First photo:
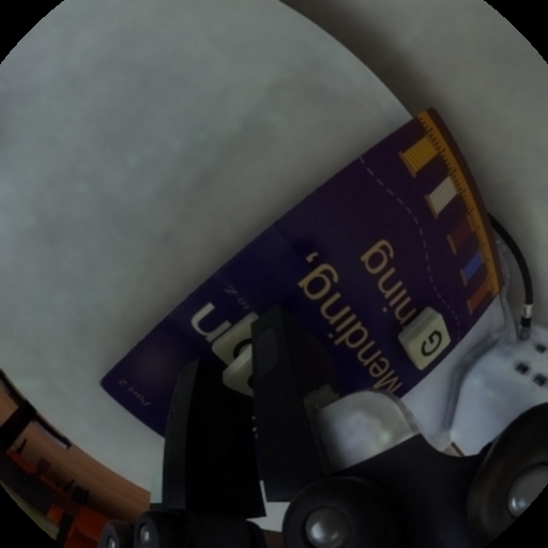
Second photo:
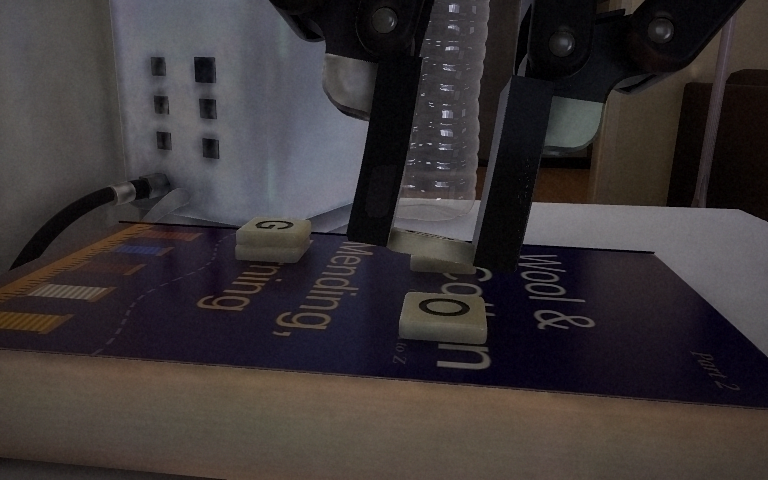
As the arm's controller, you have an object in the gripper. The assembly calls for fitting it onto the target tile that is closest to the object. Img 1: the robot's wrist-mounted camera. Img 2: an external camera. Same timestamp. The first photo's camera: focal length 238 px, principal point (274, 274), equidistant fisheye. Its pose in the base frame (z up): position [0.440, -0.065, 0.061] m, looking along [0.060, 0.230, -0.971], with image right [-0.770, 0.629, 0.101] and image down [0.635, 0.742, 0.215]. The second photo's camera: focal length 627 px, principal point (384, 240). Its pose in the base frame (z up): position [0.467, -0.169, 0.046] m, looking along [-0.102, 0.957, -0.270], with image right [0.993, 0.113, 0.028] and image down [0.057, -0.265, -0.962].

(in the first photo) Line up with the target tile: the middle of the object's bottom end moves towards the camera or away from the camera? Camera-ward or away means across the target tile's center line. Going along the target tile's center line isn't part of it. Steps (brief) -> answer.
The first photo: leading end at (266, 368), target tile at (250, 352)
The second photo: leading end at (425, 253), target tile at (443, 307)
Let g be the gap along the axis, d the offset away from the first photo's camera, and s the offset to the right in the first photo
s ≈ 4.6 mm
In the first photo it looks 4.5 mm out along the axis: 0.52 g + 0.85 d - 0.05 s = 4.5
In the second photo it looks 11.8 mm out along the axis: 0.93 g + 0.29 d + 0.22 s = 11.8
Solving: g = 12.2 mm, d = -1.9 mm
Final answer: away
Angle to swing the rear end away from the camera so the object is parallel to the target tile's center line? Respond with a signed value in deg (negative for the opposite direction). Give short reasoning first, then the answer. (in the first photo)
If it were straight, the object would be seen about 35° from end-on
It's seen about 50° from end-on
Its rear end leans 50 - 35 = 15° away from the camera, so its leading end points towards the camera
Final answer: -15
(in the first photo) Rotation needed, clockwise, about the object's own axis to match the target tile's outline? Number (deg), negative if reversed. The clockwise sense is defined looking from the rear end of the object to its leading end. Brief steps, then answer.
Across its leading end, its midline runs from (238, 355) to (291, 378)
Matched to the target tile, that would run from (243, 351) to (286, 381)
So it's rolled about 13° counterclockwise
Final answer: 13
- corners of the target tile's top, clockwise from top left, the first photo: (209, 349), (253, 315), (291, 354), (248, 384)
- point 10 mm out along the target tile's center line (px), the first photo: (250, 370)
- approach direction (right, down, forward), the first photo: [-0.10, -0.21, 0.97]
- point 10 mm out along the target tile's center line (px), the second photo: (446, 265)
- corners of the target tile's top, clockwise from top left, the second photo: (405, 289), (484, 295), (488, 326), (398, 320)
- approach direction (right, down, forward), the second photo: [-0.03, 0.96, 0.27]
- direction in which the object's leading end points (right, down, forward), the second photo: [-0.19, 0.98, 0.06]
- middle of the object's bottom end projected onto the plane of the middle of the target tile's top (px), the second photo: (423, 303)
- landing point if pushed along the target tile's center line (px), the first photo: (264, 347)
